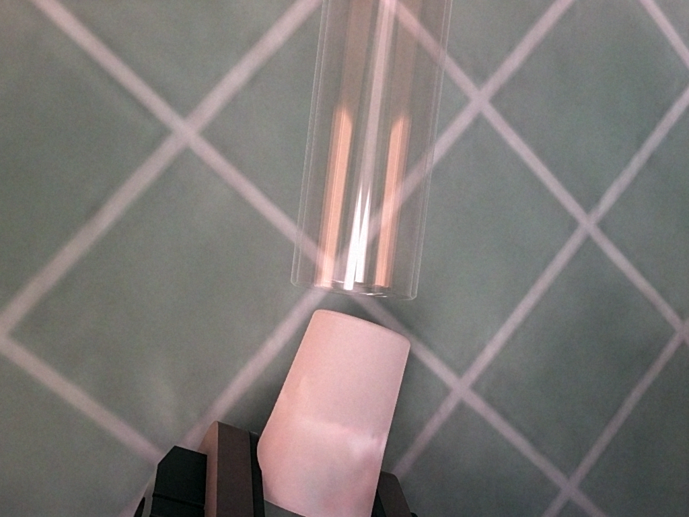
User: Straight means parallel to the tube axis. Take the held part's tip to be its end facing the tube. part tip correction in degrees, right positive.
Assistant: -12
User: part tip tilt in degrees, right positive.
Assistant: 12
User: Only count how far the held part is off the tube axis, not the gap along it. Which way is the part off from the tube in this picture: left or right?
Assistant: right
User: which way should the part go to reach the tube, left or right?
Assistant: left
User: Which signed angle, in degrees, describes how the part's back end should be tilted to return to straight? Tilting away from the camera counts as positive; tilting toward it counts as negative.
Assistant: +14°
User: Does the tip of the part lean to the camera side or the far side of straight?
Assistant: It leans to the far side, by 14°.
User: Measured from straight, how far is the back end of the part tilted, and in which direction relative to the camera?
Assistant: 14°, toward the camera
